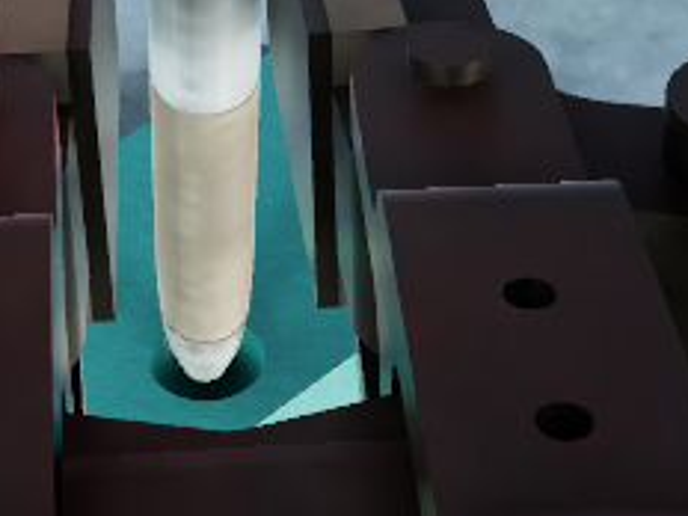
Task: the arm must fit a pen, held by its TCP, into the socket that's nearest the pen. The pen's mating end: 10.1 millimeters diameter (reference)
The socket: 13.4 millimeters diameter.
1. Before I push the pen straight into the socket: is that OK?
Not yet. Tilt the pen's rear end 16.5 degrees farther from the camera, pivoting on its leading end. Shift the pen 2.8 mm farther from the camera. Then guide it straight in.
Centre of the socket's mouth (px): [206, 358]
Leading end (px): [204, 364]
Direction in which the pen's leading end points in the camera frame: [0.04, 0.65, 0.76]
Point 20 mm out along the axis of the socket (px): [197, 225]
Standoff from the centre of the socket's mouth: 1.8 mm
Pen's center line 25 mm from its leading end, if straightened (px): [193, 194]
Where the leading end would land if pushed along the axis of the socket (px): [205, 375]
